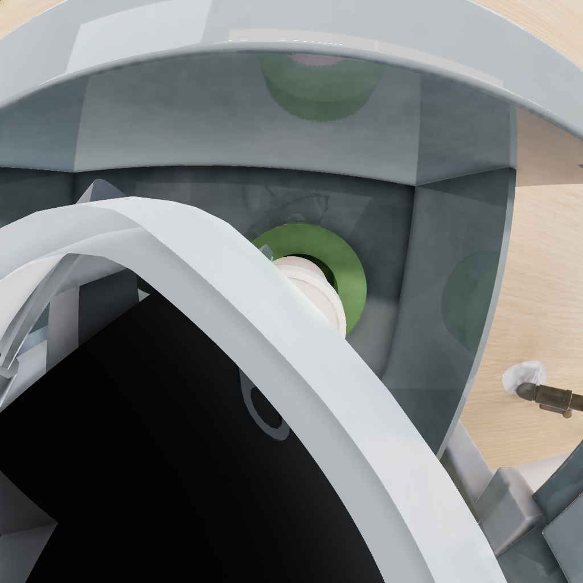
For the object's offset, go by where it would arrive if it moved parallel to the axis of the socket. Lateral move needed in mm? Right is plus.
3.6 mm

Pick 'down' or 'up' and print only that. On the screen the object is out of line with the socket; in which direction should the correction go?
down

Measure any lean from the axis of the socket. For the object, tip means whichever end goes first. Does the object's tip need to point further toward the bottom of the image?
Yes
